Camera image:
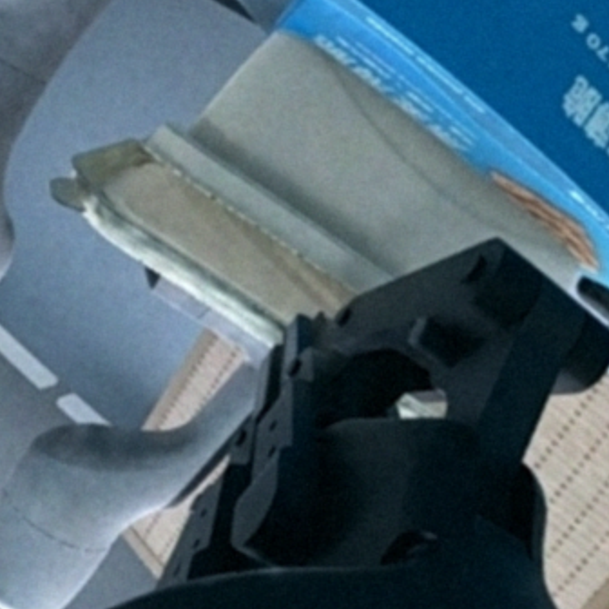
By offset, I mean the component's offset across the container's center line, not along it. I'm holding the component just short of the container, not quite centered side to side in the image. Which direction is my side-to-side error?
Leftward.
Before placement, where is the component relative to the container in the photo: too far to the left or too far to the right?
It's too far to the left.
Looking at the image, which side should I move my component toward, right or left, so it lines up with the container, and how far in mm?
Right, 3 mm
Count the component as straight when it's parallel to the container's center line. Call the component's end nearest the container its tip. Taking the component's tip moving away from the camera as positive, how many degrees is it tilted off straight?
-6°
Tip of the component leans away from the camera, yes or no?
No
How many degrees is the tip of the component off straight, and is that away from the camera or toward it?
6°, toward the camera
